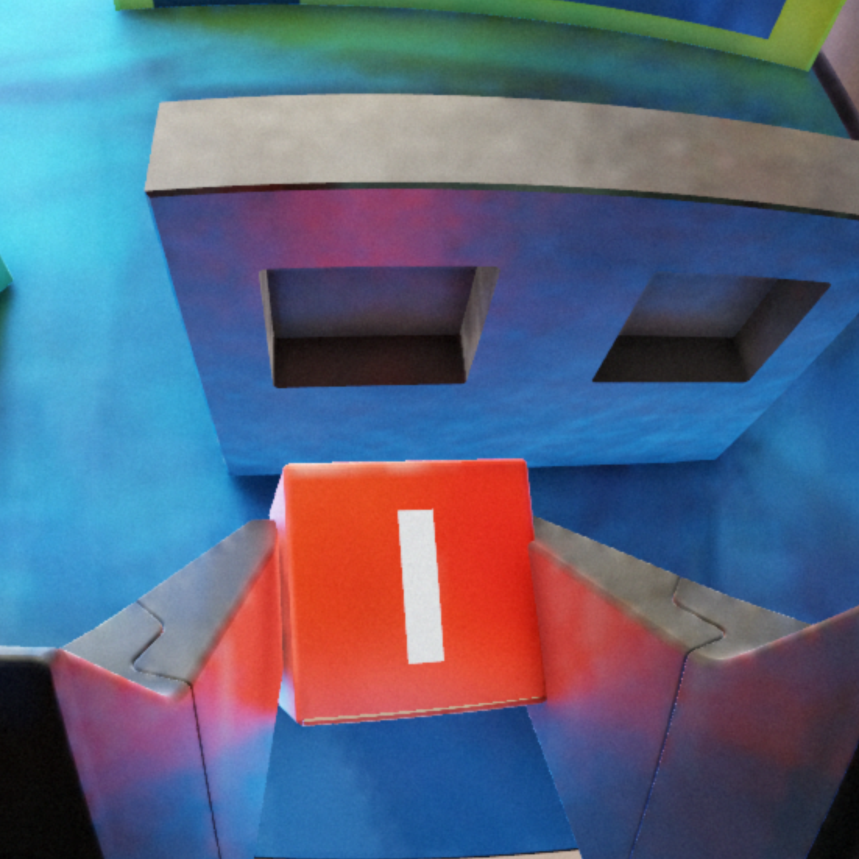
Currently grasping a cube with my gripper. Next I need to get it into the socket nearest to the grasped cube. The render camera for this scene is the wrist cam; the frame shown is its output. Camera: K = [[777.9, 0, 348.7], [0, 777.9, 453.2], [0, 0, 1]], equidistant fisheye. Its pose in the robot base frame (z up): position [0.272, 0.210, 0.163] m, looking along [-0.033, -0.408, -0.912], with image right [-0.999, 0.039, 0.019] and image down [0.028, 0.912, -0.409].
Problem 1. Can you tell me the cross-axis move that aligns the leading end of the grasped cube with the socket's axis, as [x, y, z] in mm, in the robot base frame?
[-0.5, 0.0, -5.5]

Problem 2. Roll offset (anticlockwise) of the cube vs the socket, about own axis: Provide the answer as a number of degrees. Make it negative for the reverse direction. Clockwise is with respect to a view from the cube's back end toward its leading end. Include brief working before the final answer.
Across its leading end, its midline runs from (274, 489) to (489, 483)
Matched to the socket, that would run from (274, 492) to (492, 480)
So it's rolled about 7° clockwise
Answer: -7

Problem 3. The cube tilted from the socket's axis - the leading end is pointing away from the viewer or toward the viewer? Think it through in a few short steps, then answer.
If it were straight, the cube would be seen about 68° from end-on
It's seen about 78° from end-on
Its back end leans 78 - 68 = 10° away from the viewer, so its leading end points toward the viewer
Answer: toward

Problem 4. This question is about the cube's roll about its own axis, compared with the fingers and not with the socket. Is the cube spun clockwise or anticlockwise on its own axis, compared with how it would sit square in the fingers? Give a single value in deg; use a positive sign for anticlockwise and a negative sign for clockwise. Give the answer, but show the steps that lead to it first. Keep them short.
Across its leading end, its midline runs from (274, 489) to (489, 483)
Square in the fingers, that would run from (274, 491) to (492, 480)
So it's rolled about 7° clockwise
Answer: -7

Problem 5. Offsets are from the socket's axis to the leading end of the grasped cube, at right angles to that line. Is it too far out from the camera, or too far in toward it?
Too far in toward the camera, 5.6 mm.

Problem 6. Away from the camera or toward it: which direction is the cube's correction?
Away from the camera.

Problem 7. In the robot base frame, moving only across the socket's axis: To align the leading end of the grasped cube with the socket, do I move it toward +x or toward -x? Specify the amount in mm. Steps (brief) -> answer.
Move to the right ≈ 0.0 mm, along [-1.00, 0.00, 0.08]
Move away from the viewer ≈ 5.6 mm, along [-0.08, 0.00, -1.00]
x: 0.0 × -1.0 + 5.6 × -0.08 = -0.4 mm
Answer: 0.4 mm -x

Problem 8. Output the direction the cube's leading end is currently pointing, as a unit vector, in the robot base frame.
[0.02, -0.99, 0.17]

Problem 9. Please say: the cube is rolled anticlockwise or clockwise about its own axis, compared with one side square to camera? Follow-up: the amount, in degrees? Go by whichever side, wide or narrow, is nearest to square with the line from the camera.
12 degrees clockwise
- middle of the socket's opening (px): (375, 332)
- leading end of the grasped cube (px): (385, 486)
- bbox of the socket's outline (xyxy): [258, 266, 501, 388]
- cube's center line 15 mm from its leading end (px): (392, 596)
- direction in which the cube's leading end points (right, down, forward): [-0.06, -0.97, 0.25]
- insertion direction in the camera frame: [-0.04, -0.91, 0.41]

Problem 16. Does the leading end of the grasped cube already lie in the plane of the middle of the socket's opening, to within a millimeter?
no
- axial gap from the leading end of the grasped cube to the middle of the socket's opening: 28.2 mm
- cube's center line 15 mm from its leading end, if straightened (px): (391, 594)
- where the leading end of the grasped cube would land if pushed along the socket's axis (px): (373, 313)
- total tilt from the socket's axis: 10 degrees
